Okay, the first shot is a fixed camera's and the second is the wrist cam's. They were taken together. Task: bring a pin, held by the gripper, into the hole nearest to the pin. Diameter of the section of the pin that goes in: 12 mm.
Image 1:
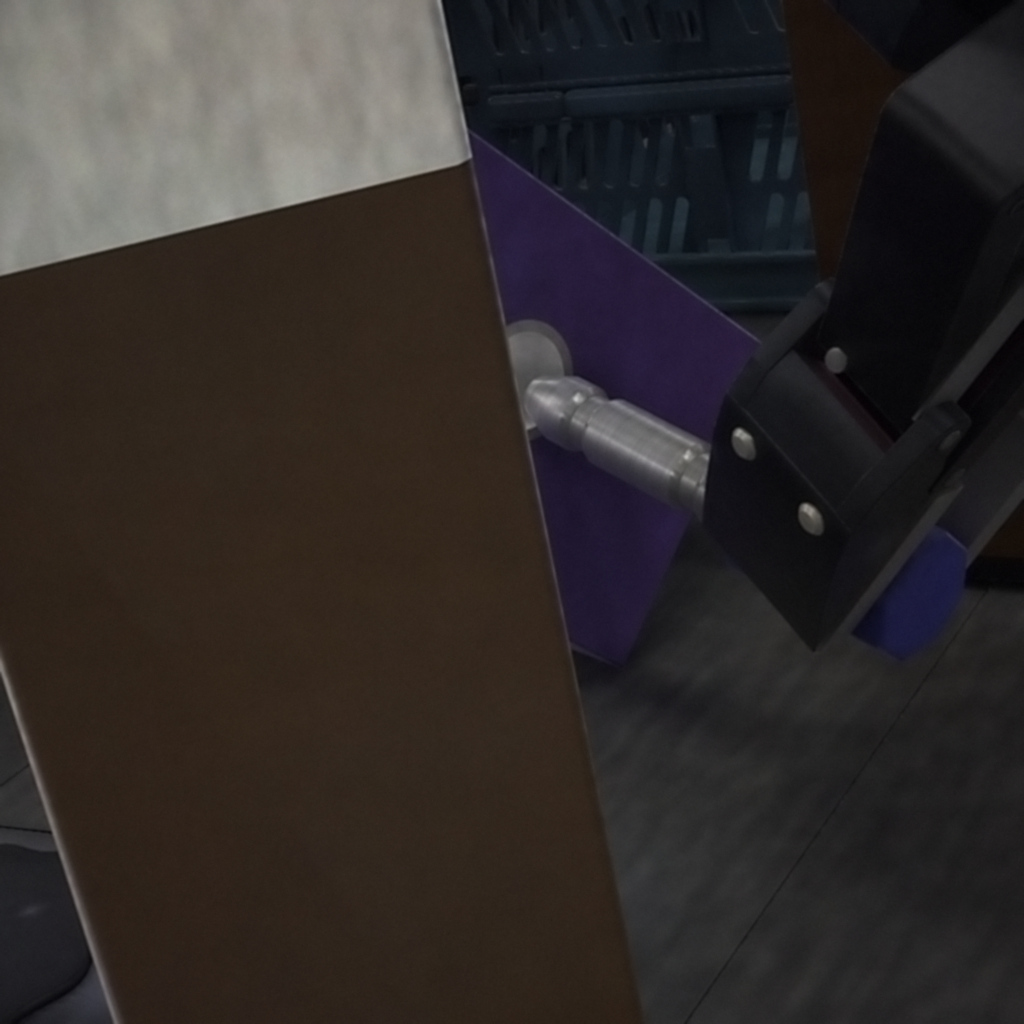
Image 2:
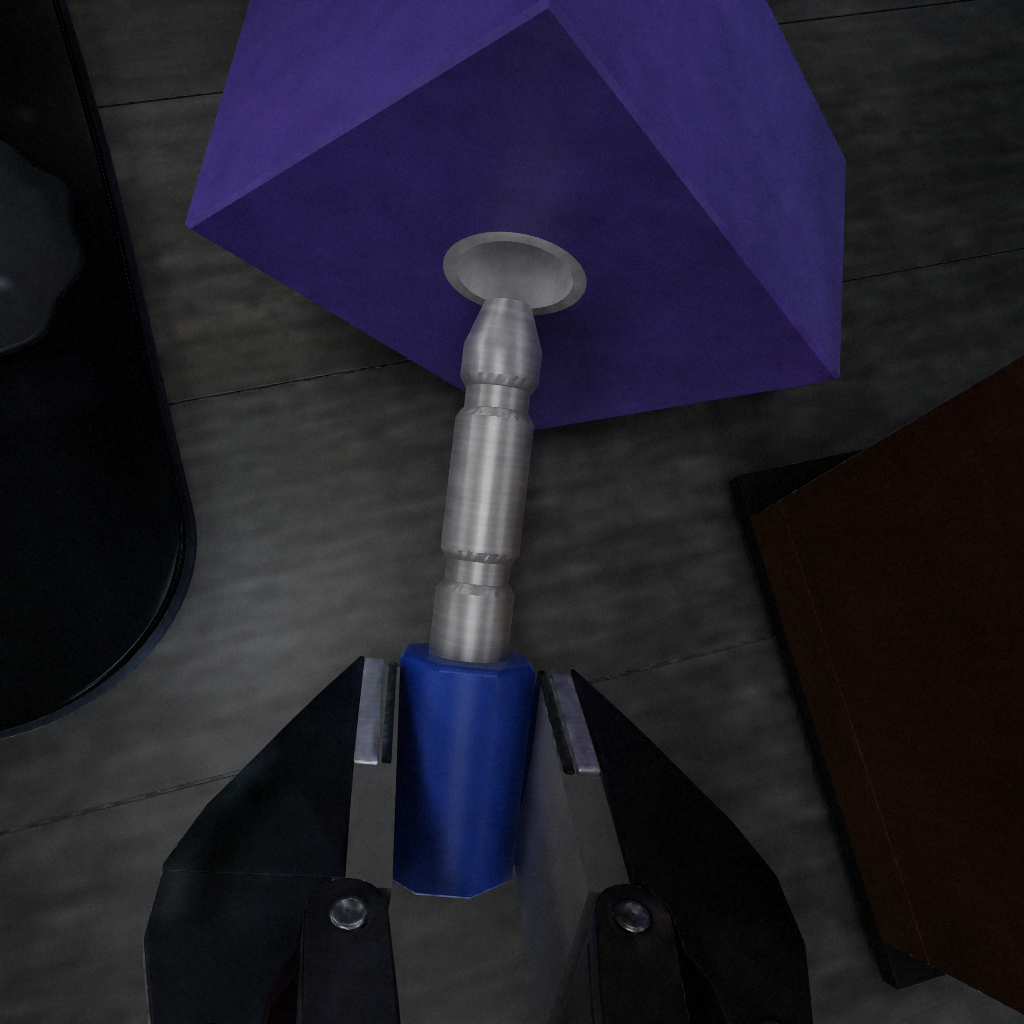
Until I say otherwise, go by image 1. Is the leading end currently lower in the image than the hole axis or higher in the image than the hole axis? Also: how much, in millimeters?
Lower, 1.8 mm
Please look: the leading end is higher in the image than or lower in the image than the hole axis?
Lower
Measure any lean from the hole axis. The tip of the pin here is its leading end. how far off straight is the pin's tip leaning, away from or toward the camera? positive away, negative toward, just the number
-10°
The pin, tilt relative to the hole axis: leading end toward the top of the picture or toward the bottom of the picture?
Up
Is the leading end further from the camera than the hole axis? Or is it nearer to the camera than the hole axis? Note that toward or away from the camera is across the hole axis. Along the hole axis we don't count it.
Further
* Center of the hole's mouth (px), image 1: (524, 381)
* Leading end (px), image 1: (537, 394)
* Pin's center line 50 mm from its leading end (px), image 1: (747, 505)
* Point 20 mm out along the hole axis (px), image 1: (596, 397)
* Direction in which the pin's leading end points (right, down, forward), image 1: [-0.67, -0.39, 0.63]
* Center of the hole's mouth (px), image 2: (514, 277)
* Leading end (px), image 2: (508, 303)
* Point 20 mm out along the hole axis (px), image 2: (495, 398)
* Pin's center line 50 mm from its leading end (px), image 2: (471, 629)
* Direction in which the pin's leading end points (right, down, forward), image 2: [0.11, -0.99, 0.01]
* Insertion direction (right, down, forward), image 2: [0.14, -0.96, 0.26]
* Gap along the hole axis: 3.4 mm
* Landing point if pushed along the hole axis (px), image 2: (511, 283)
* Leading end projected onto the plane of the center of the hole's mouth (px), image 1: (525, 391)
